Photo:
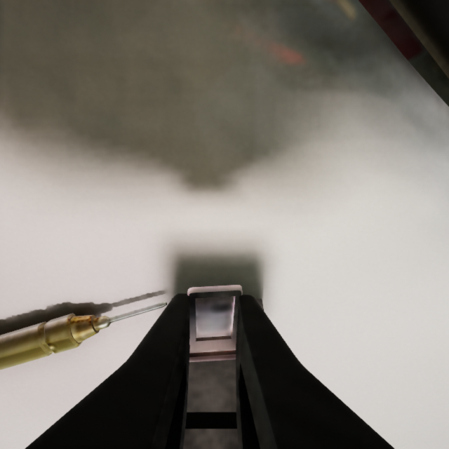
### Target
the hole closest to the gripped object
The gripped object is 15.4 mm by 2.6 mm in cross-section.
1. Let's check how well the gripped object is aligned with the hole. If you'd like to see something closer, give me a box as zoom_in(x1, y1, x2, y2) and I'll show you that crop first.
zoom_in(130, 209, 370, 449)
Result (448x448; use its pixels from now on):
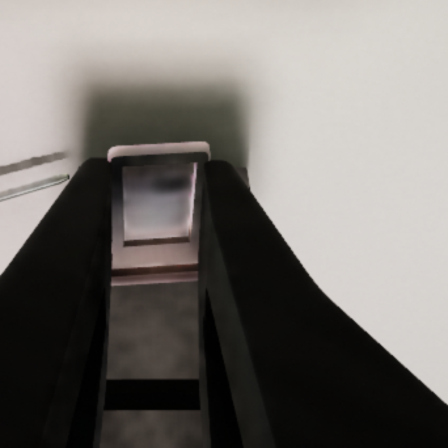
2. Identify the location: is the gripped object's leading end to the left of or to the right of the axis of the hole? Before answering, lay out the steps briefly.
Leading end at [154, 276], hole at [168, 394]
Gap along the axis ≈ 19.0 mm
Pushed straight in, it lands at [151, 376]
Its miss has a component of 17.8 px left
Scale that way ≈ 7.44 px/mm
Offset = 17.8 / 7.44 = 2.4 mm
So: left
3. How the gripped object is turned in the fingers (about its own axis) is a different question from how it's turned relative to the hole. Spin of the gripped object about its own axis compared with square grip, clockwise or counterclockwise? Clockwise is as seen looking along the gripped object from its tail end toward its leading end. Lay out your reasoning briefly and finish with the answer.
Across its leading end, its midline runs from [93, 280] to [216, 272]
Square in the fingers, that would run from [93, 277] to [216, 275]
So it's rolled about 4° counterclockwise
So: counterclockwise
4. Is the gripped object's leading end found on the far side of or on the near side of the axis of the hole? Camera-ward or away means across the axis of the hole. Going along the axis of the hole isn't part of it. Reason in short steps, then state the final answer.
Leading end at [154, 276], hole at [168, 394]
Gap along the axis ≈ 19.0 mm
Pushed straight in, it lands at [151, 376]
Its miss has a component of 16.7 px to the far side
Scale that way ≈ 6.22 px/mm
Offset = 16.7 / 6.22 = 2.7 mm
So: far side
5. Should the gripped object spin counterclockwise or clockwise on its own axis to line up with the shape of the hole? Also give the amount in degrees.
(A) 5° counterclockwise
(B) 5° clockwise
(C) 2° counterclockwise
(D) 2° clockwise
D
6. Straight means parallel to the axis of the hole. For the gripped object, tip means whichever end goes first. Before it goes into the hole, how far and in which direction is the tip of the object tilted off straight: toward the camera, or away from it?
2° away from the camera
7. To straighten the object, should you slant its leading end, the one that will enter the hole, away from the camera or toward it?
toward
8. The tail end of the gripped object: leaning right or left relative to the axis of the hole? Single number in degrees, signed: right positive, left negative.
-3
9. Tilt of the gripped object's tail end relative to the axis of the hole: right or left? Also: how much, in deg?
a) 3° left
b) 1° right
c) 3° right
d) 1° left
a
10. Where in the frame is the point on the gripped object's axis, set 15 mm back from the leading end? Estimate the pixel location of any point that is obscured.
[150, 187]
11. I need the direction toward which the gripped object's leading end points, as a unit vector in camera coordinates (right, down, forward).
[0.02, 0.83, 0.55]
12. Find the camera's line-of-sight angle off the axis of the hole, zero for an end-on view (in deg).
38
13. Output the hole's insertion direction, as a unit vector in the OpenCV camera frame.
[-0.04, 0.85, 0.53]
